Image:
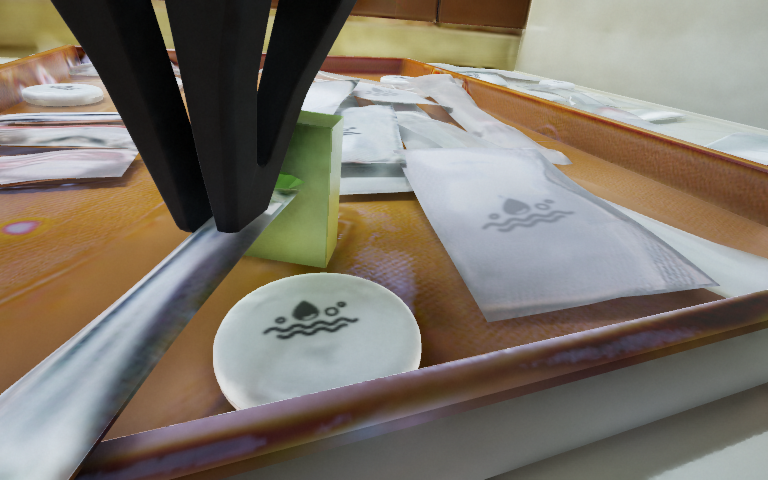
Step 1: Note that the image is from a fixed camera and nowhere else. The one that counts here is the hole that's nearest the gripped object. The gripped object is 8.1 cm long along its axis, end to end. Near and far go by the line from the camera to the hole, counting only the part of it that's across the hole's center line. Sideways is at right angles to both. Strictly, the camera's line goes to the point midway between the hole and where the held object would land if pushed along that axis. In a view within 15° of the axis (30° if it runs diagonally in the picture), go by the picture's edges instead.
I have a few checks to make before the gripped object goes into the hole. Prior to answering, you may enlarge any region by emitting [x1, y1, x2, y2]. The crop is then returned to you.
[140, 60, 340, 260]
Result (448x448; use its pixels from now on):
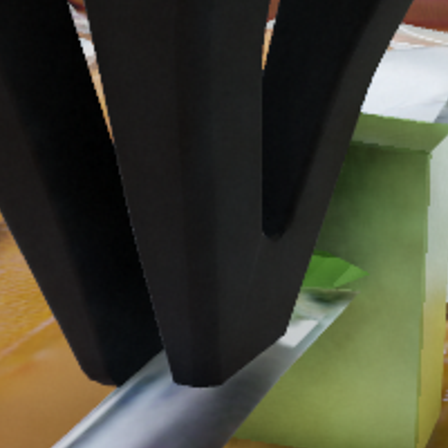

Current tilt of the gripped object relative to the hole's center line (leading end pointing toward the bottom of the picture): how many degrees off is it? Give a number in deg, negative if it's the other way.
0

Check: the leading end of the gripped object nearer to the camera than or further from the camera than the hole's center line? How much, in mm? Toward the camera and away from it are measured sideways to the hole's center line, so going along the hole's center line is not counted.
Further, 2 mm

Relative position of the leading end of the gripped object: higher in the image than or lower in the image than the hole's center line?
Lower

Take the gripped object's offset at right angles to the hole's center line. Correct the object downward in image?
No
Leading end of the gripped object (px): [293, 284]
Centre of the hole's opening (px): [295, 267]
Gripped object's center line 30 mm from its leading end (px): [176, 404]

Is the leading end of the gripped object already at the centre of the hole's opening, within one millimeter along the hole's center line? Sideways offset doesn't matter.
Yes
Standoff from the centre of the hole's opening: 0 mm
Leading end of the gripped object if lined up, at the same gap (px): [294, 268]
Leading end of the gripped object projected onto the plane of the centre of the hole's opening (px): [293, 284]
